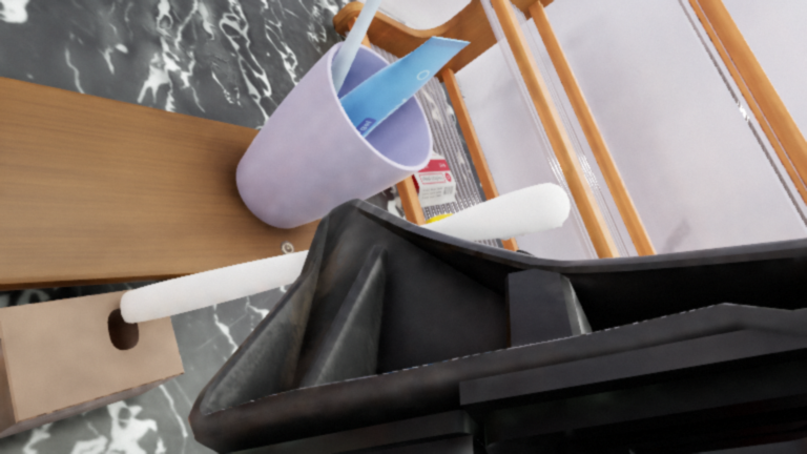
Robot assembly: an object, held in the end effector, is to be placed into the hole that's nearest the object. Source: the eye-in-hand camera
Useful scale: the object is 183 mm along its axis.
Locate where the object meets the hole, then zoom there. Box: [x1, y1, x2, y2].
[70, 230, 200, 360]
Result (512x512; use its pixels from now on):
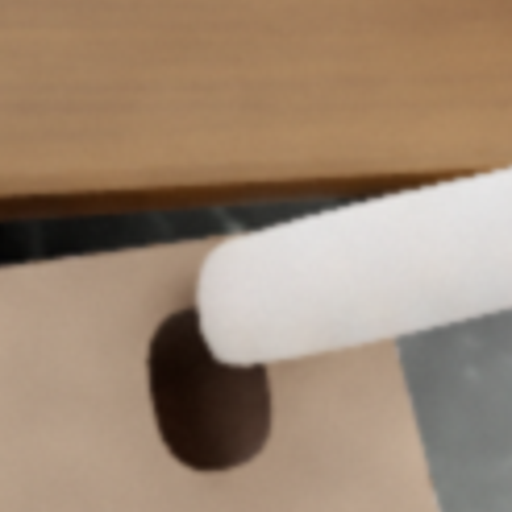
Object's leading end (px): (210, 310)
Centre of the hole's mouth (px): (210, 387)
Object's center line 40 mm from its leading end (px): (463, 248)
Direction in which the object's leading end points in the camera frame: [-0.87, 0.22, 0.45]
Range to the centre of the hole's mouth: 23.8 cm
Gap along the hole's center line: 1.6 mm
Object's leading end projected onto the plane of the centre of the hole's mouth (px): (204, 314)
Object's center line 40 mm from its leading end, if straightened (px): (383, 180)
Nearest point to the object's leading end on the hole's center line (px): (216, 383)
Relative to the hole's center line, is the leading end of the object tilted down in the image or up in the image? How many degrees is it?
Up, 4 deg
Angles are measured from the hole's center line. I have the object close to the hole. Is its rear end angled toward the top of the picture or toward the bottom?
Bottom
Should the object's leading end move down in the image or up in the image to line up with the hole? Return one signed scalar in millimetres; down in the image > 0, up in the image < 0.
7.4
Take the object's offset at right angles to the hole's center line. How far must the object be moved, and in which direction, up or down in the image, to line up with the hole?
7.4 mm down
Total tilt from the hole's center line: 14 deg
